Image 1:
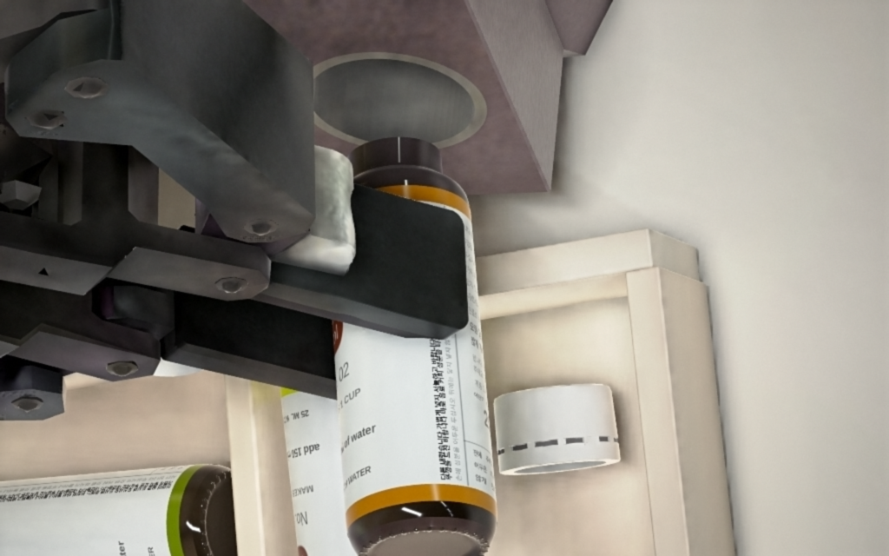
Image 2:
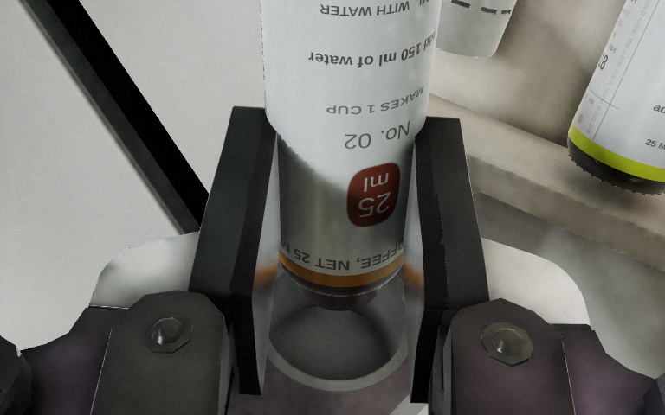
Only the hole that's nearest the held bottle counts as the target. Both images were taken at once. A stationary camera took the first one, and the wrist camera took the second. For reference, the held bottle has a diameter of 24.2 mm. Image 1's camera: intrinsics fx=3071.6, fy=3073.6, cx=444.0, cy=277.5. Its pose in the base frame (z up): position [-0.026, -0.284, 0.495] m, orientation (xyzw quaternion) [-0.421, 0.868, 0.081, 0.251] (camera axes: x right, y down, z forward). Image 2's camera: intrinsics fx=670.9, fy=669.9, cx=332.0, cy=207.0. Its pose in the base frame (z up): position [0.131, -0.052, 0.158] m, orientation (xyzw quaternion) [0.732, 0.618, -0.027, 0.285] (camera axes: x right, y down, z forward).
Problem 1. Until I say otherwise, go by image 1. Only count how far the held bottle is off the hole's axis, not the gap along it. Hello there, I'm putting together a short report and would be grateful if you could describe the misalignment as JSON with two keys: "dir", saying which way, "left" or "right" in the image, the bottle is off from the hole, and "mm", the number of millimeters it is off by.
{"dir": "right", "mm": 1.5}

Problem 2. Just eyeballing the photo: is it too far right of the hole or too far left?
It's too far right.

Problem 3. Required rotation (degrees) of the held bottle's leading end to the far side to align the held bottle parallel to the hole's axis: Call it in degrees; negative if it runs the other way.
2

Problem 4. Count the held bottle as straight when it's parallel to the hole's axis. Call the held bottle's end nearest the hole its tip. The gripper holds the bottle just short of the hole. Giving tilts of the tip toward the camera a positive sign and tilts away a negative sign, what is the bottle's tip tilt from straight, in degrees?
+2°

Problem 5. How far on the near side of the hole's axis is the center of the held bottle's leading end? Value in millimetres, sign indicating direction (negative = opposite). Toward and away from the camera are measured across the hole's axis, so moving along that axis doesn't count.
-0.6

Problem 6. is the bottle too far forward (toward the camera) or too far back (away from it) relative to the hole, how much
too far back, 0.6 mm

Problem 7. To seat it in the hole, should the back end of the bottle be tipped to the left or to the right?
left

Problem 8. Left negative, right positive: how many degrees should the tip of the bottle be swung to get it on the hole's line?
10°
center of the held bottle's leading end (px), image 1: [393, 159]
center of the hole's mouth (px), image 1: [391, 103]
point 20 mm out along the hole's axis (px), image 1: [378, 206]
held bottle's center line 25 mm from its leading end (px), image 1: [404, 294]
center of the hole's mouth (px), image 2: [335, 313]
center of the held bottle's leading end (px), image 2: [339, 277]
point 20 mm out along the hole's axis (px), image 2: [344, 256]
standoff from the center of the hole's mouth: 10.4 mm
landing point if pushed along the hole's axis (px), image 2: [334, 306]
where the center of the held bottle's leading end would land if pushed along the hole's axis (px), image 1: [400, 106]

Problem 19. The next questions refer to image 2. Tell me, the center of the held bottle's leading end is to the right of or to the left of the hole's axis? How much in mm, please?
0.4 mm left
